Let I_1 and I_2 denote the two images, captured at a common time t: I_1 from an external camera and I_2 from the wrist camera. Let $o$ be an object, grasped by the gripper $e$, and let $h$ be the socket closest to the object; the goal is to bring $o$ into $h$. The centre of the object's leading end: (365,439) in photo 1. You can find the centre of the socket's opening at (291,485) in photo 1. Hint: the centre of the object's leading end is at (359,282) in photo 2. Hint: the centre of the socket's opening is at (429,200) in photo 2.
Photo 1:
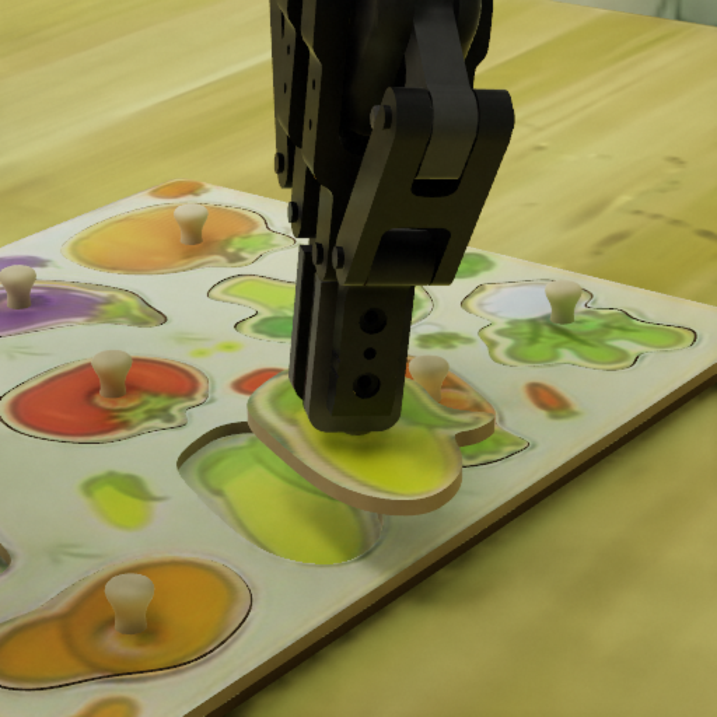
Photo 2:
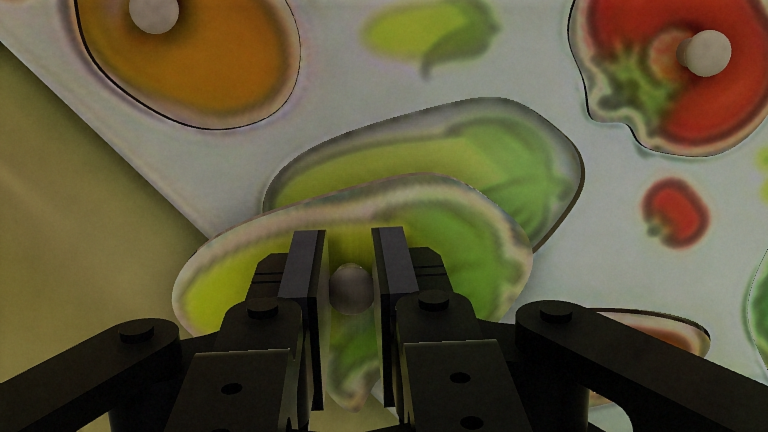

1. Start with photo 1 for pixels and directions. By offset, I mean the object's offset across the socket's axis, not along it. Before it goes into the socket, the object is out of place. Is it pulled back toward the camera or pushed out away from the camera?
Pulled back
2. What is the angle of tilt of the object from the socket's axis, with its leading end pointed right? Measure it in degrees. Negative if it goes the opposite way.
1
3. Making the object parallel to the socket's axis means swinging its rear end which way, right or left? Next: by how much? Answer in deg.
Right, 1°
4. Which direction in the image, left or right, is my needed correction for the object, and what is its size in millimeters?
Left, 18.2 mm
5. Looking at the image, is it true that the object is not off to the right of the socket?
No
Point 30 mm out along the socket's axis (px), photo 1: (290,374)
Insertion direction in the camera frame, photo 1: [-0.01, 0.92, 0.39]
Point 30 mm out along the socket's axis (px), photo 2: (446,231)
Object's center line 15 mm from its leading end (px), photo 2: (361,304)
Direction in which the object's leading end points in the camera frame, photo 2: [-0.07, -0.22, 0.97]
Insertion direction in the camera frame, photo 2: [-0.06, -0.24, 0.97]
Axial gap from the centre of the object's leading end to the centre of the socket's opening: 19.8 mm
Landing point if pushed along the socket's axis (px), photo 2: (356,257)
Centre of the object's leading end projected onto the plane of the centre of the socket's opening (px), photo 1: (365,513)
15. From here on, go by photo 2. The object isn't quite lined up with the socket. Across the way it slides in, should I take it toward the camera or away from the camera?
toward
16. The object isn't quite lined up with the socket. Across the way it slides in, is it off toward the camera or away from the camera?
away
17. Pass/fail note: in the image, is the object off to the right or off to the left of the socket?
Off to the left
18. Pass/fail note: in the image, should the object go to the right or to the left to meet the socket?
To the right
